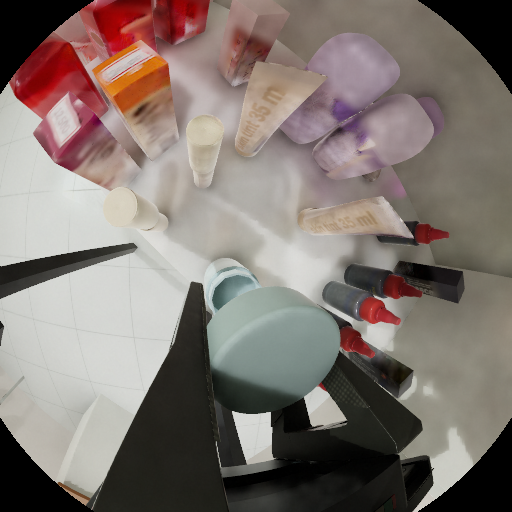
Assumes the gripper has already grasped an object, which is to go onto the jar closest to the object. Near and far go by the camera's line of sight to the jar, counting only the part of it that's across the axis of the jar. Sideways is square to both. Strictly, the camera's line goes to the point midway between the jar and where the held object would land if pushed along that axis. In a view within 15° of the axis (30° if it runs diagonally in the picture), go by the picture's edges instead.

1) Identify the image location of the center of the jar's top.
(237, 300)
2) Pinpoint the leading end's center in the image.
(262, 341)
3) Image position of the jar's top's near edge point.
(223, 276)
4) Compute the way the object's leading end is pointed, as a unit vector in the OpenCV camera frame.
[-0.34, -0.24, 0.91]
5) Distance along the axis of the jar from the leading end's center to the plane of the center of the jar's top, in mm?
67.1 mm
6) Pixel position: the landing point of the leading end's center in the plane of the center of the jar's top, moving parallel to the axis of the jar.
(231, 290)
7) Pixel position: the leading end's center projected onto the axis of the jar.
(271, 355)
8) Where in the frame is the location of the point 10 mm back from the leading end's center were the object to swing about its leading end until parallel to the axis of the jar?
(272, 356)
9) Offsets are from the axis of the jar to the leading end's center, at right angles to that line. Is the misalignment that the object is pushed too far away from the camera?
No
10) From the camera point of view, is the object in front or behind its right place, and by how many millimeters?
In front, 7.5 mm
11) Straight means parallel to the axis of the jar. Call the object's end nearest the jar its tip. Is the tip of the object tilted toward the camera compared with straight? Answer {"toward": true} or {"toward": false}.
{"toward": true}
